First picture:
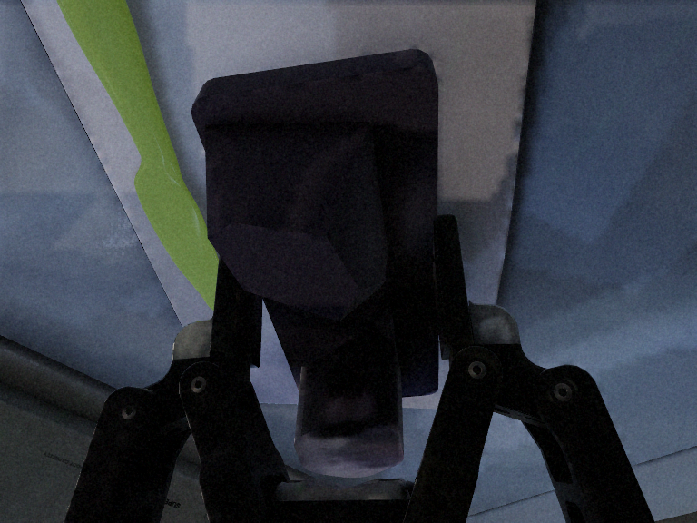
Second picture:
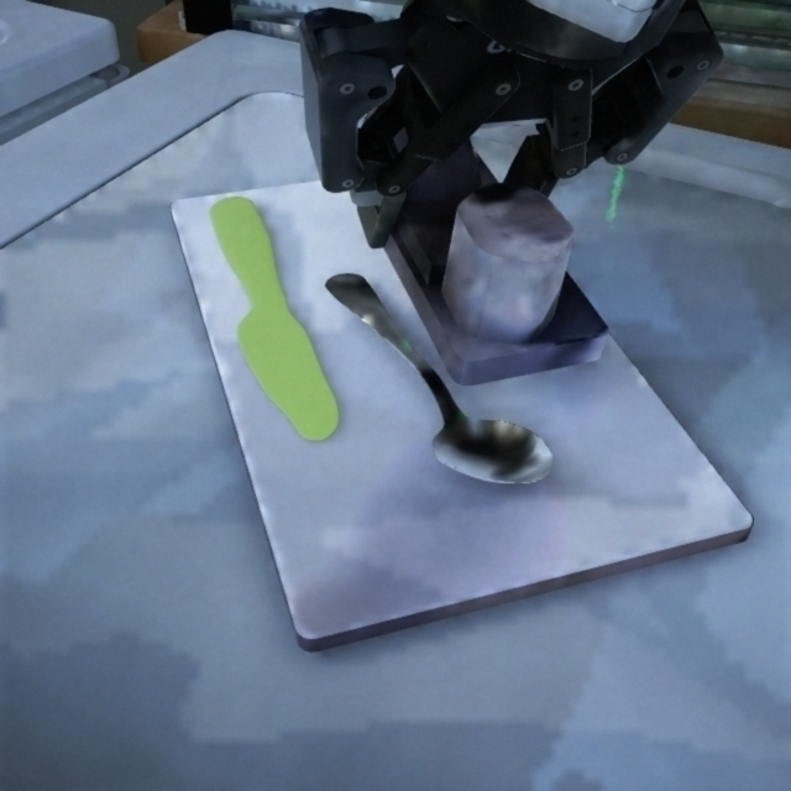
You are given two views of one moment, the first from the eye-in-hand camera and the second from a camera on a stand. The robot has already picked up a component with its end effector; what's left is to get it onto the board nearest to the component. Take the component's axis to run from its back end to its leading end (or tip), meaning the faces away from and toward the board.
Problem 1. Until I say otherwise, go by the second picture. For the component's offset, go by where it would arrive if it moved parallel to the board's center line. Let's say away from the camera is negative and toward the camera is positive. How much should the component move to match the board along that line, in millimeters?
+6.1 mm
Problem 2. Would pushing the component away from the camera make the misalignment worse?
Yes
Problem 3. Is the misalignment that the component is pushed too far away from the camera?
Yes
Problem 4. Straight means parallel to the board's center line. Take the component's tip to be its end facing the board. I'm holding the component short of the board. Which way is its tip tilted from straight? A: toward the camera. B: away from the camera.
B
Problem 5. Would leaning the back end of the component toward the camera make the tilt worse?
Yes
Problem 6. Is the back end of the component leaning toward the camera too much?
Yes
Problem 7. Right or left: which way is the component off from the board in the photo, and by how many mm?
Right, 18.7 mm
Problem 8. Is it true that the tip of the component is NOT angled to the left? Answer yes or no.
no
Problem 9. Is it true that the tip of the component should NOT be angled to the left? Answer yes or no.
yes
